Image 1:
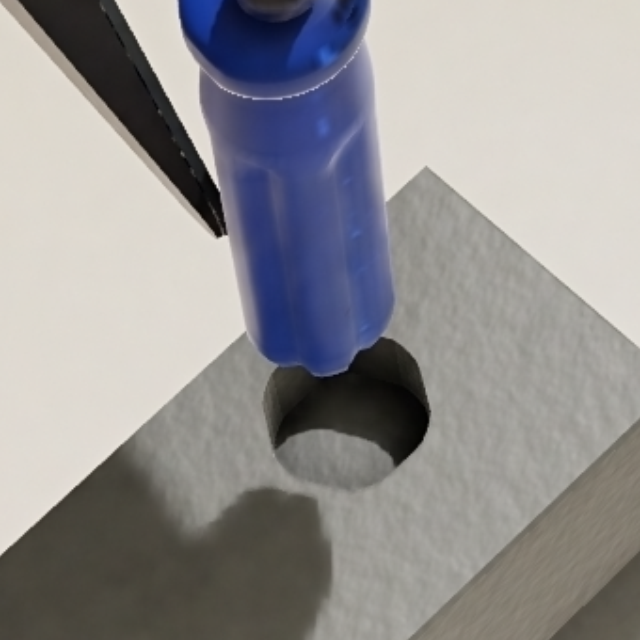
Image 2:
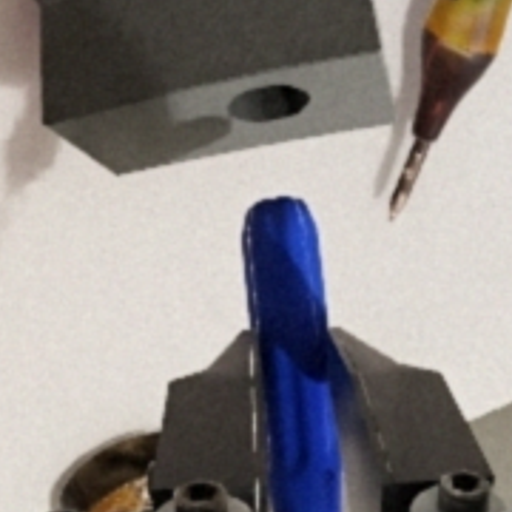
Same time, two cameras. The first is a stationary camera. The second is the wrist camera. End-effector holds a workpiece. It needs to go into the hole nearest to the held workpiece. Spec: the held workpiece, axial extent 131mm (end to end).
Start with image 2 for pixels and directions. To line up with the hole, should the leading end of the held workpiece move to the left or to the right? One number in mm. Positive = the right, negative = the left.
+0.8
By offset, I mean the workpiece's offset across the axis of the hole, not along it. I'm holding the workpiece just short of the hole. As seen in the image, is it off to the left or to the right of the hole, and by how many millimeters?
To the left, 0.8 mm
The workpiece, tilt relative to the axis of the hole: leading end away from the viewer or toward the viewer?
Toward
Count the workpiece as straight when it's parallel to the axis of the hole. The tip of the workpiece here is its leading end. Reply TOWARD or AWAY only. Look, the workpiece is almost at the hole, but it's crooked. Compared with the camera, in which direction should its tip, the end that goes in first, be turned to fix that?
AWAY
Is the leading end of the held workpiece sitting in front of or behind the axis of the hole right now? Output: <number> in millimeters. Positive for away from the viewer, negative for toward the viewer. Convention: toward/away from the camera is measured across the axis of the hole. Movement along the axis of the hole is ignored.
+0.3
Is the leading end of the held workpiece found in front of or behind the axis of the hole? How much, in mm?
Behind, 0.3 mm
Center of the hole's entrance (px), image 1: [345, 408]
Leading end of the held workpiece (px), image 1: [320, 322]
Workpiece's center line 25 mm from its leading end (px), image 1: [302, 205]
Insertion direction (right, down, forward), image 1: [0.07, 0.46, 0.89]
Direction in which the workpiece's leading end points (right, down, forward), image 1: [0.04, 0.41, 0.91]
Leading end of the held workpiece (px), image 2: [275, 201]
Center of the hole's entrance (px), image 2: [268, 104]
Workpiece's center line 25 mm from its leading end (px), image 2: [290, 336]
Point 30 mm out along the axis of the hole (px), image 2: [286, 254]
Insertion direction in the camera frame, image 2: [-0.09, -0.99, 0.11]
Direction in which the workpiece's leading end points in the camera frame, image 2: [-0.10, -0.99, 0.05]
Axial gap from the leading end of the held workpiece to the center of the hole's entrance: 19.6 mm
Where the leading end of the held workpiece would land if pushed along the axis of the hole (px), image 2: [264, 105]
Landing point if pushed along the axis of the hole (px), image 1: [340, 414]
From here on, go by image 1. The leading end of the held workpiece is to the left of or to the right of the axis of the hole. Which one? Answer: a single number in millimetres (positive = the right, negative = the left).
-0.6
